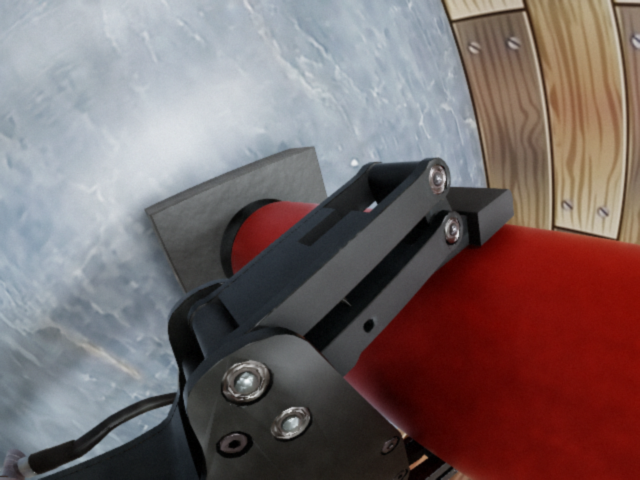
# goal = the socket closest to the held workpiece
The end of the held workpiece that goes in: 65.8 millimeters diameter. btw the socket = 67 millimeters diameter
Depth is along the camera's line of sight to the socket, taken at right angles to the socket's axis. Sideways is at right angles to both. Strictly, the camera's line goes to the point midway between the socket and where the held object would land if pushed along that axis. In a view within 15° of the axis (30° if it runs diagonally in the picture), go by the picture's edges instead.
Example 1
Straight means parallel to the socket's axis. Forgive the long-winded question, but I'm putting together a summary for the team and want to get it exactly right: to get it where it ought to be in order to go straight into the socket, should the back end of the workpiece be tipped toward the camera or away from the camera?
Away
